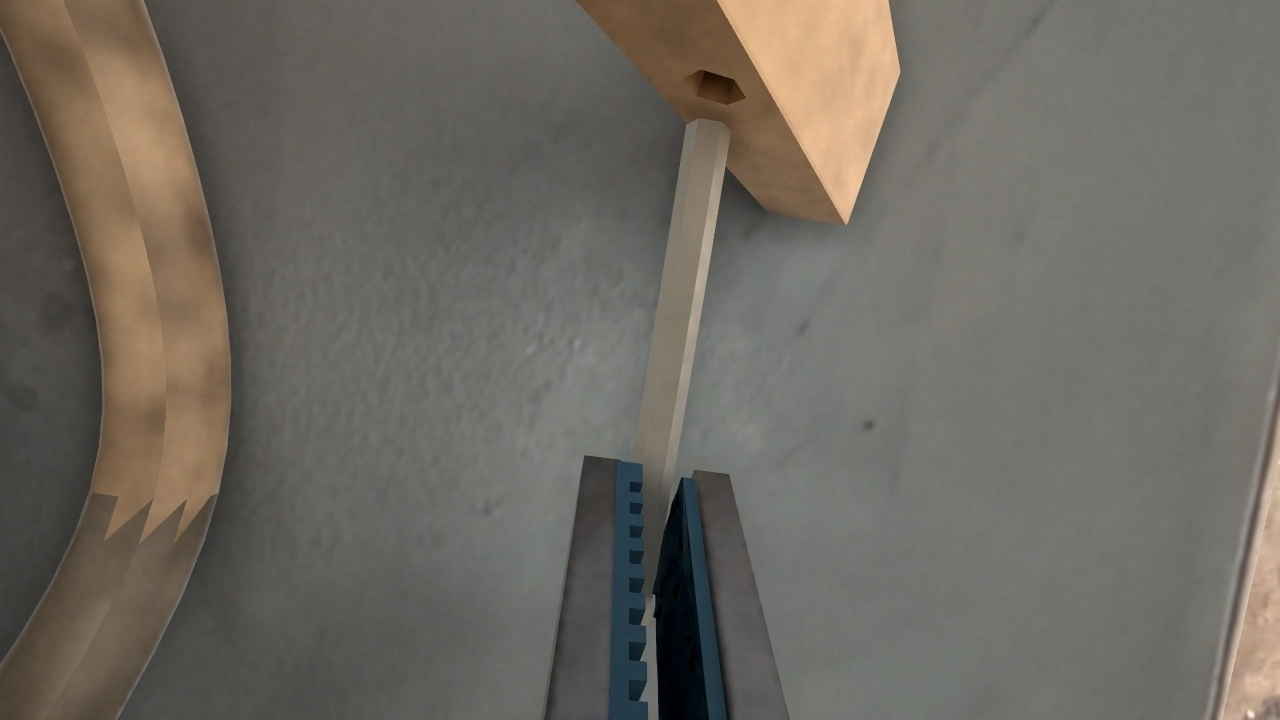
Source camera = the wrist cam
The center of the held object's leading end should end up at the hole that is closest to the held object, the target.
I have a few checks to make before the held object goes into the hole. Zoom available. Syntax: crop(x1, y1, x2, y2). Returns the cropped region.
crop(550, 20, 880, 350)
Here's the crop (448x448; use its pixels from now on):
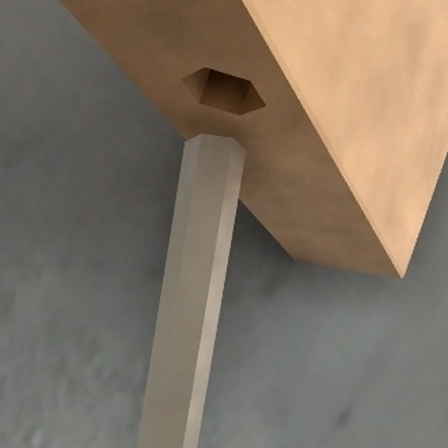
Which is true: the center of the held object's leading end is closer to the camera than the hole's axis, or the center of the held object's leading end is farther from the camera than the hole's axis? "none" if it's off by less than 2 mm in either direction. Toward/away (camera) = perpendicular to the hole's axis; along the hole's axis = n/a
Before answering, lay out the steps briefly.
Leading end at (215, 145), hole at (223, 92)
Gap along the axis ≈ 1.9 mm
Pushed straight in, it lands at (220, 130)
Its miss has a component of 36.2 px farther from the camera
Scale that way ≈ 3.97 px/mm
Offset = 36.2 / 3.97 = 9.1 mm
=> Farther
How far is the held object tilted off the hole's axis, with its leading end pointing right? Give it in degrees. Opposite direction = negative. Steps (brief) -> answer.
Leading end at (215, 145)
30 mm back along its center line: (175, 400)
If it were straight, that would be at (135, 391)
The difference has a component of 40.6 px right
At about 8.32 px/mm, that's 40.6 / 8.32 = 4.9 mm
Its tail end leans asin(4.9 / 30) = 9° that way, so its leading end points left
=> -9
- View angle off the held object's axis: 70°
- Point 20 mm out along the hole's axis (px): (163, 278)
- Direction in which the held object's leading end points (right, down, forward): [0.15, -0.99, -0.08]
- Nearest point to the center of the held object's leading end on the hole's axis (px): (217, 110)
